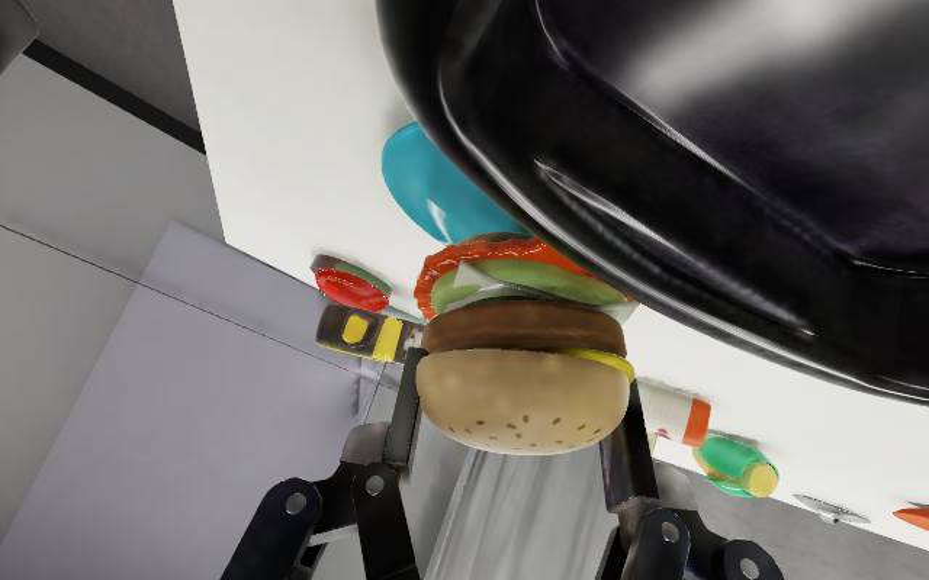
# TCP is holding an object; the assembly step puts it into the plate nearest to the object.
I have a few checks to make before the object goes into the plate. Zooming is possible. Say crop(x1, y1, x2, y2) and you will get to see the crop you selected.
crop(260, 50, 740, 530)
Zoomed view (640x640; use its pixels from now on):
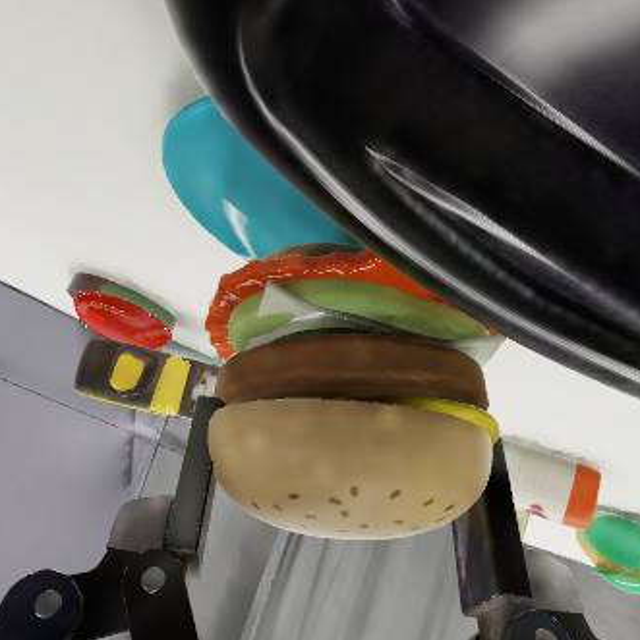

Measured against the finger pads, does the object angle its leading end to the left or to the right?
left

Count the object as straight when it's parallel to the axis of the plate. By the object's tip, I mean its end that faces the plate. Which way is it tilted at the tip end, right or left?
left

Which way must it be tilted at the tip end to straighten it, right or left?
right

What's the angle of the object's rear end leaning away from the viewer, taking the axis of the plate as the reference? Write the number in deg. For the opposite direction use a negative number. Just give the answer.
-10

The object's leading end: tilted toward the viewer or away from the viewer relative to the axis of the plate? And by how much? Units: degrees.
10° away

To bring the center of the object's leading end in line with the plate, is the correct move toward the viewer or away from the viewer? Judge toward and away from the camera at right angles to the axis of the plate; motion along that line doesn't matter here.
toward

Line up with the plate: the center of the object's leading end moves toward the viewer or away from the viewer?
toward
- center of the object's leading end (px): (328, 284)
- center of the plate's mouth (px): (334, 236)
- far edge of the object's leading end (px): (317, 319)
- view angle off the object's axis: 60°
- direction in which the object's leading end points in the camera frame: [0.07, -0.90, 0.43]
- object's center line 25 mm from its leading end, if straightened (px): (295, 364)
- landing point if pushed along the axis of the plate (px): (338, 260)
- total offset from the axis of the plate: 13 mm
